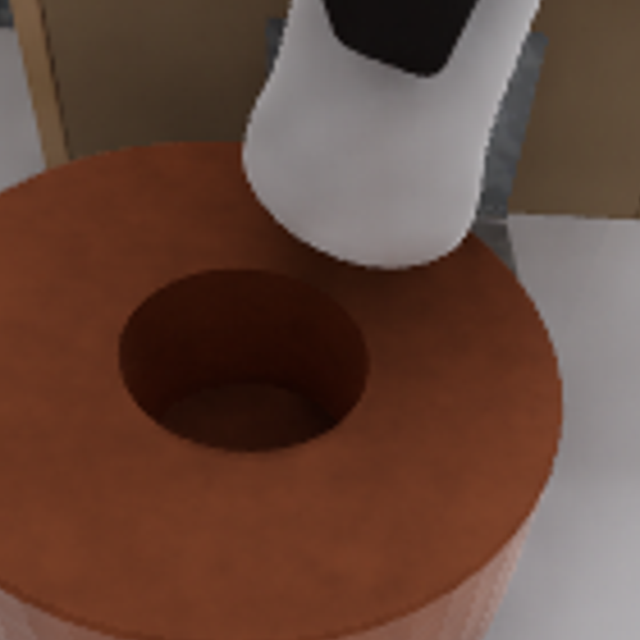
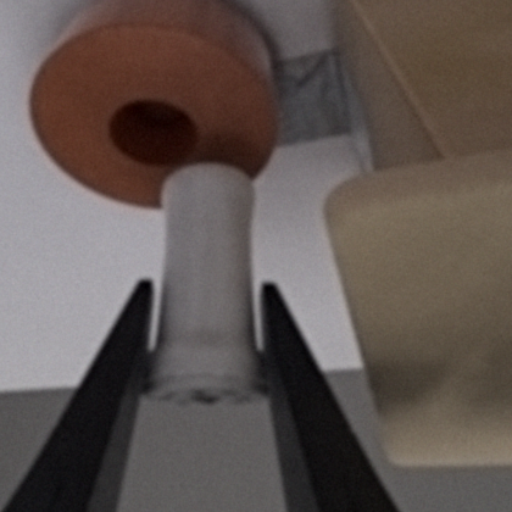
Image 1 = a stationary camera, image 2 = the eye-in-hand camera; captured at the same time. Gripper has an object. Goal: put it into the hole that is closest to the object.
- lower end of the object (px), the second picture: (209, 187)
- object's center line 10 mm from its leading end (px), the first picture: (377, 127)
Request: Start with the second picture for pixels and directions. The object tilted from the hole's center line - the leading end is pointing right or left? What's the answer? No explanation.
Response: left
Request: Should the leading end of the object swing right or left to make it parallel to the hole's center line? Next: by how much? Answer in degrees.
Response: 3° right
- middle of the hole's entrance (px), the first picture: (247, 355)
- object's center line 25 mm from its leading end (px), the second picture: (207, 264)
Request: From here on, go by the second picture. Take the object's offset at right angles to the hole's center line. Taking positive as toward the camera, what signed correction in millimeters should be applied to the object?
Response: +6.1 mm
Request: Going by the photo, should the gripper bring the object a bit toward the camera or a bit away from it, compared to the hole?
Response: A bit toward the camera, 6.1 mm.
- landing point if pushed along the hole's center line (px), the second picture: (211, 155)
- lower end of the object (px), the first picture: (359, 188)
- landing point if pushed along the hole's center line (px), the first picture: (352, 270)
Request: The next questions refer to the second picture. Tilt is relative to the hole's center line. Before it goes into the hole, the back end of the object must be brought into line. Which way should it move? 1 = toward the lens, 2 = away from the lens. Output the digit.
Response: 1
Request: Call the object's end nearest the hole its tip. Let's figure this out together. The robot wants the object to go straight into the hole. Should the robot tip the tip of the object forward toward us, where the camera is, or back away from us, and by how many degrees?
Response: Back away from us, 8 degrees.
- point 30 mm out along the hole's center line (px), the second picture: (136, 206)
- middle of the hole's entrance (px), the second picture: (153, 135)
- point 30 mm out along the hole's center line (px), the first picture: (243, 172)
